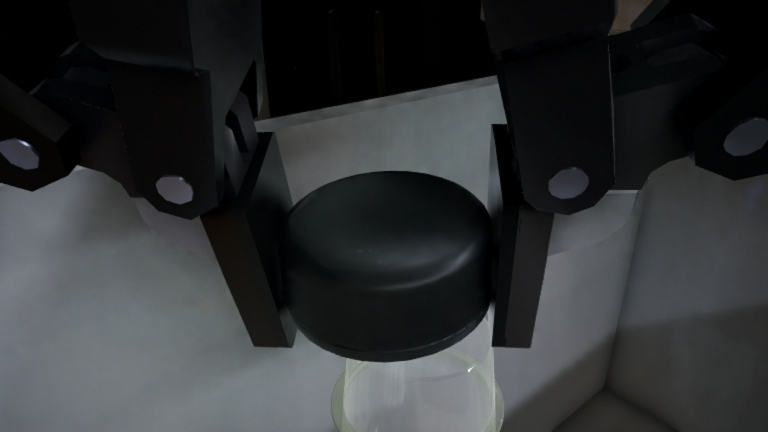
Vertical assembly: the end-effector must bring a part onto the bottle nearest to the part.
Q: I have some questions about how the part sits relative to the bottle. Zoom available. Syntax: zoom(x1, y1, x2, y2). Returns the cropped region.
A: zoom(240, 52, 620, 432)
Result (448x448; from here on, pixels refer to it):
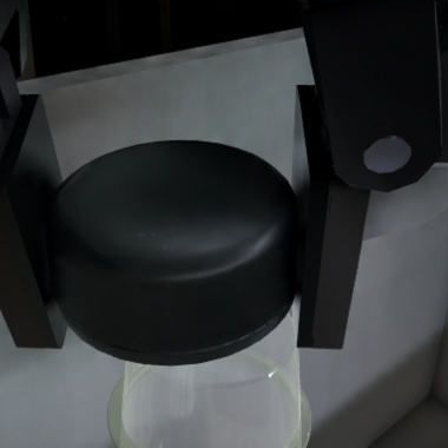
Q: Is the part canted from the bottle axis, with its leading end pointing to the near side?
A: no
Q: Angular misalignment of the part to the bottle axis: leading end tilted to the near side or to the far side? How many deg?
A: 7° to the far side
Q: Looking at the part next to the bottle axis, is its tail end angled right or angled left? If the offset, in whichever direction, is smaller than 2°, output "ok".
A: left
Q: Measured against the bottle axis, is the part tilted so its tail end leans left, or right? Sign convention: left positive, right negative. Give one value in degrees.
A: 3
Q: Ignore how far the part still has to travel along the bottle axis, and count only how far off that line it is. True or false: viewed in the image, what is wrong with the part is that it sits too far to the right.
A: False
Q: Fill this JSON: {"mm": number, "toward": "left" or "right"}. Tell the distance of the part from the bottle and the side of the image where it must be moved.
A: {"mm": 6.4, "toward": "right"}
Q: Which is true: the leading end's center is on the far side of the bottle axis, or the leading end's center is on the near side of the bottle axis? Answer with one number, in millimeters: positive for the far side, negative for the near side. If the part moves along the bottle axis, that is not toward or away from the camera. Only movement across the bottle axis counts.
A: -5.1
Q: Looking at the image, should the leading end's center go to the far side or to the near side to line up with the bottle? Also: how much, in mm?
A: 5.1 mm to the far side
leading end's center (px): [175, 275]
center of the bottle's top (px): [212, 326]
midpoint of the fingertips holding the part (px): [179, 303]
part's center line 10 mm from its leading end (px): [171, 226]
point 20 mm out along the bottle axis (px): [214, 230]
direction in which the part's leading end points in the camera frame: [0.07, 0.84, 0.54]
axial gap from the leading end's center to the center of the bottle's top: 14.1 mm
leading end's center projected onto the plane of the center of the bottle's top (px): [176, 343]
